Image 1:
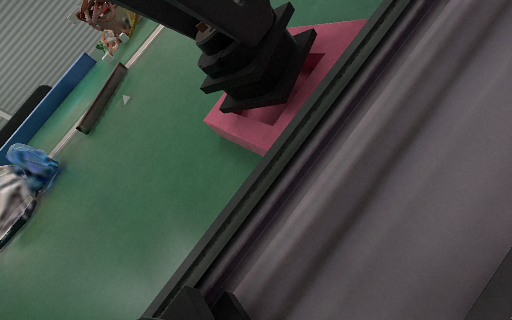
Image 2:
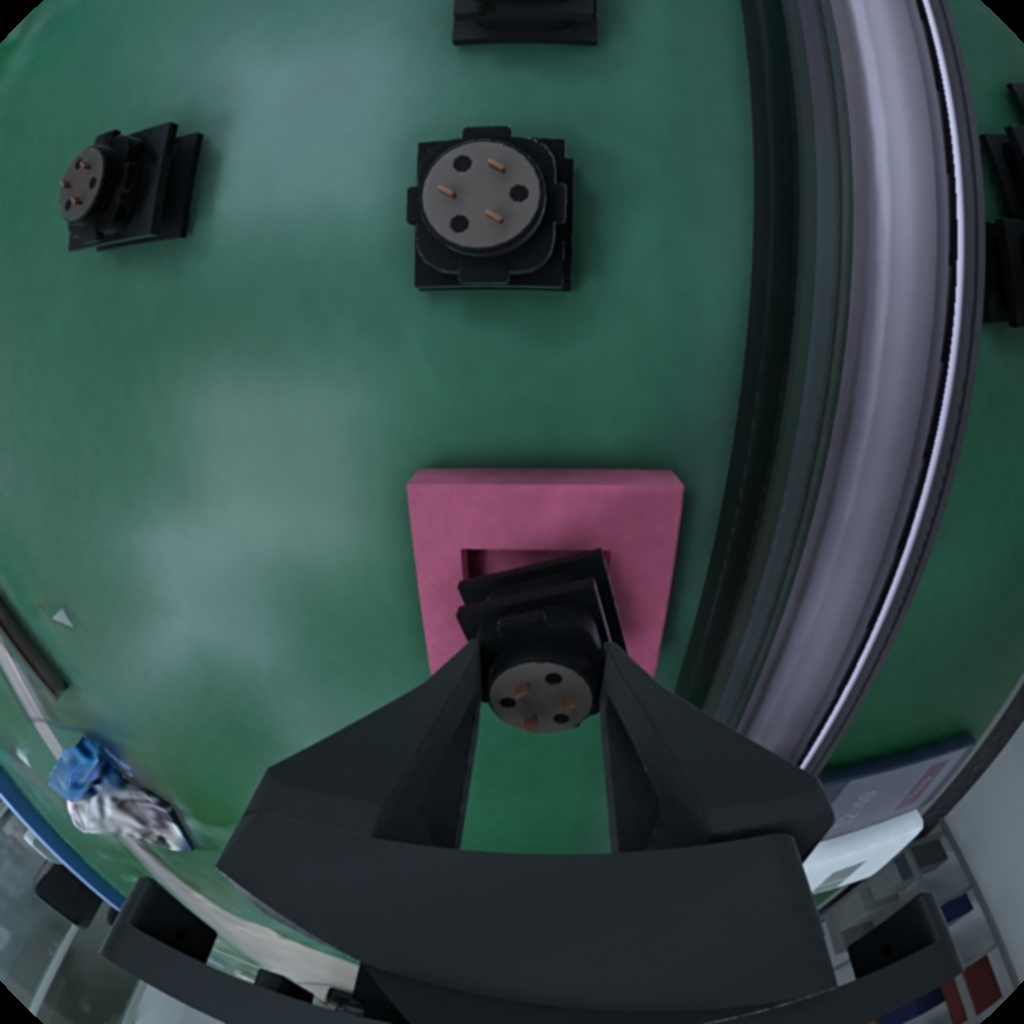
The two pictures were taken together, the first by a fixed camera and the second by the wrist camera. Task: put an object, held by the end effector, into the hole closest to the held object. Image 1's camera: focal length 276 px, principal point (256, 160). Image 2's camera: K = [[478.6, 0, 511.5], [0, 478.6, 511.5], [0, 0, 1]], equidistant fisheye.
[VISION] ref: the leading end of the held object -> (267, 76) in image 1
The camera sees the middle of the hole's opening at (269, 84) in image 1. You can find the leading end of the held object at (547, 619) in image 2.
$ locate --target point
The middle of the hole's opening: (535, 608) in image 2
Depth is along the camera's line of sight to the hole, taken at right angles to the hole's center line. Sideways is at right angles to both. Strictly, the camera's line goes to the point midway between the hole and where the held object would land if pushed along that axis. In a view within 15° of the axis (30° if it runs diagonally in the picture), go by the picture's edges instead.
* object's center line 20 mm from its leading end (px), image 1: (241, 46)
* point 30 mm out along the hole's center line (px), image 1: (232, 39)
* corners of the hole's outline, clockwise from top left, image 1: (267, 53), (325, 53), (272, 126), (224, 110)
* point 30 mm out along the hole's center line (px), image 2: (532, 669)
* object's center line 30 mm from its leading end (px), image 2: (542, 685)
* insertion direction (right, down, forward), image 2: [0.06, -0.39, 0.92]
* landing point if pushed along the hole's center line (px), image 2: (547, 608)
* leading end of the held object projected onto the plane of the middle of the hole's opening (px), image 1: (274, 85)

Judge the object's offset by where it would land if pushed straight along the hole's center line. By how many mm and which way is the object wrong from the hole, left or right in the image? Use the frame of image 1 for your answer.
2 mm right

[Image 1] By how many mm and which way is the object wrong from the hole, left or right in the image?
2 mm right

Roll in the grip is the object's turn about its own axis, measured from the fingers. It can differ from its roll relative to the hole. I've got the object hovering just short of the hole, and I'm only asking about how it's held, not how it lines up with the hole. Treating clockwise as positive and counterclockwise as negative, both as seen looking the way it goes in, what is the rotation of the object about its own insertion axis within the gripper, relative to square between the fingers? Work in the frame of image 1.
-18°

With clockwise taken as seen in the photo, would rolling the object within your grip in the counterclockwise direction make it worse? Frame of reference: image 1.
Yes

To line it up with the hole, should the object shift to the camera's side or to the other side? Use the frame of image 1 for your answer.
the other side

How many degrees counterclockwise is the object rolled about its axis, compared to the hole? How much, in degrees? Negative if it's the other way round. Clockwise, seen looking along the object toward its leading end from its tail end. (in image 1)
+17

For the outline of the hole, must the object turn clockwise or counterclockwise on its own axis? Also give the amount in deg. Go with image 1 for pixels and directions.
clockwise, 17°

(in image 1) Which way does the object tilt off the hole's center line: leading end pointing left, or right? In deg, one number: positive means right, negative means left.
+1

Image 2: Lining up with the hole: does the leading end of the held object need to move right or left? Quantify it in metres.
left, 0.004 m

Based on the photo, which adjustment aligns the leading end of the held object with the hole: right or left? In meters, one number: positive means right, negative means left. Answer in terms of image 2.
-0.004
